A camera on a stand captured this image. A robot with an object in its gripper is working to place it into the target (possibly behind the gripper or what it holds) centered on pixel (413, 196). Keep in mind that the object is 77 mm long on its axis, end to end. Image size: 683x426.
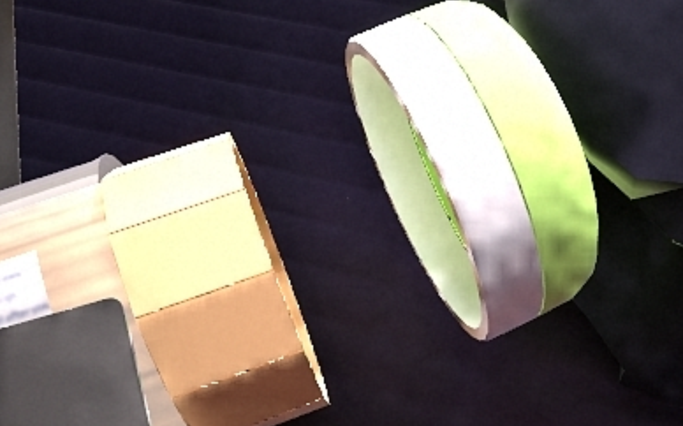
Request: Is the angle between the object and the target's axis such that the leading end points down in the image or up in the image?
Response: Down

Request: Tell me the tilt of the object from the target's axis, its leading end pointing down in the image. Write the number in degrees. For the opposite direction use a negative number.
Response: 5

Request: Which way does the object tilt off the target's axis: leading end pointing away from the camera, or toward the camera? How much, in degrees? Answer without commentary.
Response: Toward, 1 degree

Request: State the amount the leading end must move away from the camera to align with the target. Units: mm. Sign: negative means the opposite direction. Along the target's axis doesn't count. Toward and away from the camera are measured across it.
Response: -1.1
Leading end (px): (280, 270)
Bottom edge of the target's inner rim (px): (472, 328)
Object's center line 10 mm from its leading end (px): (209, 295)
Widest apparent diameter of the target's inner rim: 298 px
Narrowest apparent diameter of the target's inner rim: 51 px
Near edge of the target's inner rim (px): (440, 182)
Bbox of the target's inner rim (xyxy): [351, 54, 480, 327]
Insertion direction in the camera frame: [0.89, -0.42, 0.16]
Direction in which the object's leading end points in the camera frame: [0.93, -0.34, 0.14]
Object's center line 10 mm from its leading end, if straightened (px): (211, 301)
